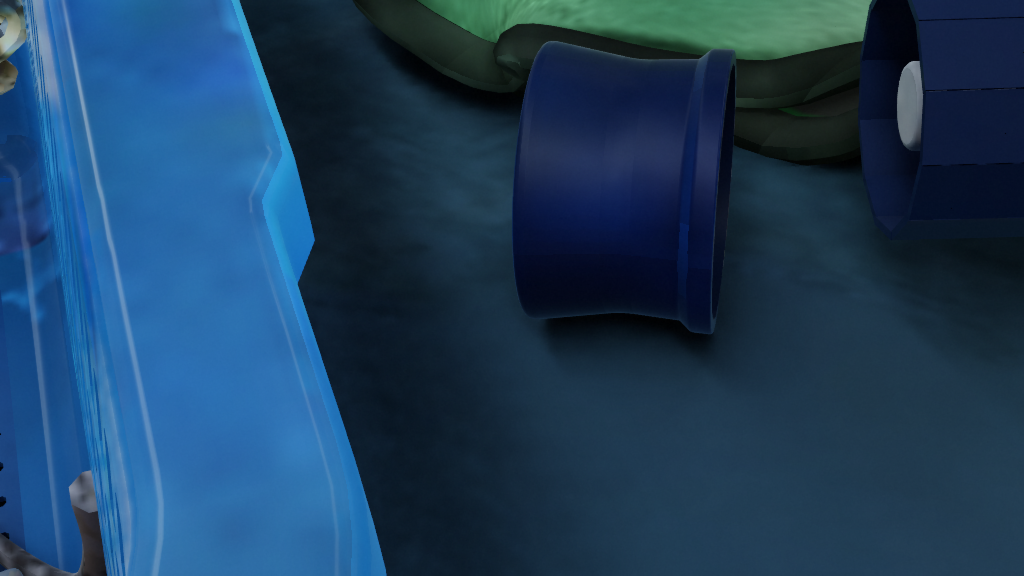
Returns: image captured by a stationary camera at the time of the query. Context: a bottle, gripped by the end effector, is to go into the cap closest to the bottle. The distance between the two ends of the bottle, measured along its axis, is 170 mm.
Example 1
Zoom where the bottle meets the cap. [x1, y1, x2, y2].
[454, 0, 1024, 570]
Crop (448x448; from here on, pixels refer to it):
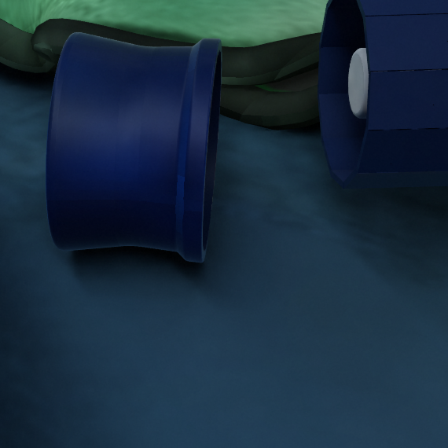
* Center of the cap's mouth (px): (212, 151)
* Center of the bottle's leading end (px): (340, 84)
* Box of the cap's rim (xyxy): [202, 50, 221, 251]
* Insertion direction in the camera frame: [-0.98, -0.08, 0.19]
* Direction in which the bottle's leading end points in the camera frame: [-1.00, 0.02, 0.02]
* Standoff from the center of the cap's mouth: 24.8 mm
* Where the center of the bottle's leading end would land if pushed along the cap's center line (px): (215, 77)
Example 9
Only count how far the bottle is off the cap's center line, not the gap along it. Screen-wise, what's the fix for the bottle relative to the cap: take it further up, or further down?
Take it further down on the screen.
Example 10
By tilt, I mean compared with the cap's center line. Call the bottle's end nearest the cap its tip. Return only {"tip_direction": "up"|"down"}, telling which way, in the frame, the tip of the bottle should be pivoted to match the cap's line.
{"tip_direction": "up"}
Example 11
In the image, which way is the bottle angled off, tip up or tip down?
Tip down
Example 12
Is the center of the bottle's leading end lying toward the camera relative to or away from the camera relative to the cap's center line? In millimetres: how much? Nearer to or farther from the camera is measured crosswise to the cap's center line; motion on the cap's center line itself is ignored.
Unclear from this view: probably between 12.0 mm toward and 4.0 mm away. A closer look or another angle would help.
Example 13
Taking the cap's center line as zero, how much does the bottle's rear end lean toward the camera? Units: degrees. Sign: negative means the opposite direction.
-10
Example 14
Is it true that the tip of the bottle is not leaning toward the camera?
No
